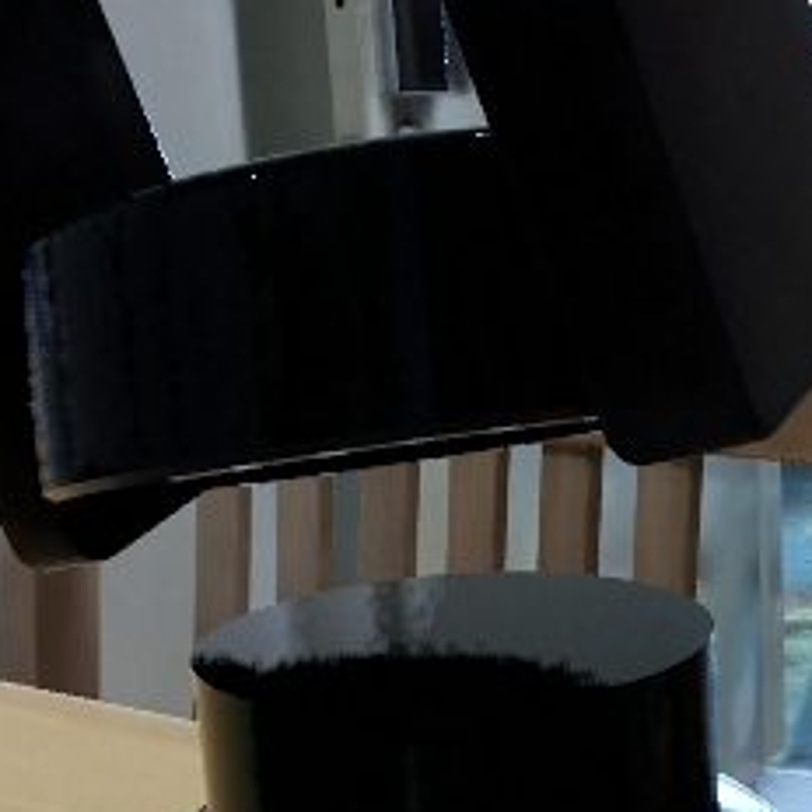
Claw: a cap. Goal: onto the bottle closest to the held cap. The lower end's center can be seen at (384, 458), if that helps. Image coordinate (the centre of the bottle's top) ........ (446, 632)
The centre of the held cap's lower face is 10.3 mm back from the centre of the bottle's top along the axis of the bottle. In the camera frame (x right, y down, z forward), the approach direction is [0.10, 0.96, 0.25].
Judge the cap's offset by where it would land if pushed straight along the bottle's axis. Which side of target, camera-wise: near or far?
Far.
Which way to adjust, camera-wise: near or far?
Near.
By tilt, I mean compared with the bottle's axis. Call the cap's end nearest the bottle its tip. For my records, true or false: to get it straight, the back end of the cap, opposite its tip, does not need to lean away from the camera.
True
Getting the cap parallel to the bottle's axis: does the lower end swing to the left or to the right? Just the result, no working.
Left
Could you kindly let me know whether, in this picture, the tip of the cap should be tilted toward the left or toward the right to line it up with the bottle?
The tip should be tilted toward the left.
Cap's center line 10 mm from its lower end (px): (360, 286)
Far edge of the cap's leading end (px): (391, 466)
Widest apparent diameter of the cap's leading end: 698 px
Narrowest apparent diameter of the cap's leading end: 25 px
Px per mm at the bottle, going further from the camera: 4.4
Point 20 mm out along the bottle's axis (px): (420, 286)
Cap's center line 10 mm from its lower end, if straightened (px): (369, 284)
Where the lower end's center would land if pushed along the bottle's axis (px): (398, 628)
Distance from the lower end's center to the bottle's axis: 3.3 mm
